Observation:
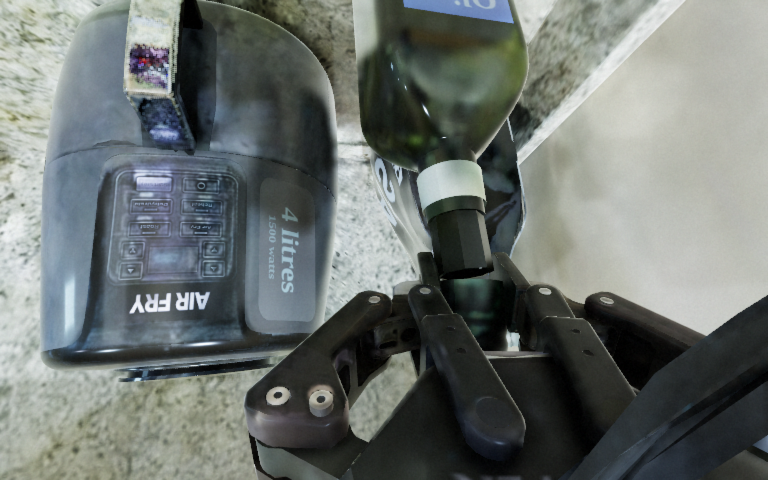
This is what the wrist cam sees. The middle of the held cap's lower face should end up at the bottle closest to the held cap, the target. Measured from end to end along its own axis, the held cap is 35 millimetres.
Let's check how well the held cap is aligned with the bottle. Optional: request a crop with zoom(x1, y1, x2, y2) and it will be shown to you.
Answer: zoom(400, 220, 530, 350)
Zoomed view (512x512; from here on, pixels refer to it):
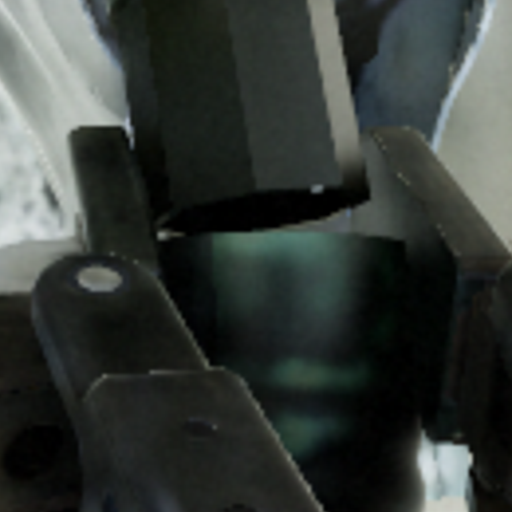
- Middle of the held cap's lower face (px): [264, 247]
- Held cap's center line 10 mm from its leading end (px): [268, 337]
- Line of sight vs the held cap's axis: 84 deg
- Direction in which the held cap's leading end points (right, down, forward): [0.01, -0.97, 0.24]
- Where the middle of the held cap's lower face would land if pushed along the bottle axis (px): [258, 213]
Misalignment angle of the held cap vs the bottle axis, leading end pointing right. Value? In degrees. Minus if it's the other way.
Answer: +7
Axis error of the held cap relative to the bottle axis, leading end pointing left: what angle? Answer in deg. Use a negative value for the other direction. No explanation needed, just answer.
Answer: -7
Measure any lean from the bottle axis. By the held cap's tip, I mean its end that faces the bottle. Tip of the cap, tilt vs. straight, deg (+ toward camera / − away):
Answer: 3°
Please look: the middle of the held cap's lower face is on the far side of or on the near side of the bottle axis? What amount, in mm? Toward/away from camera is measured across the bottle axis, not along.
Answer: Hard to tell from this view: probably between 3.0 mm to the near side and 7.0 mm to the far side. A closer look or another angle would help.
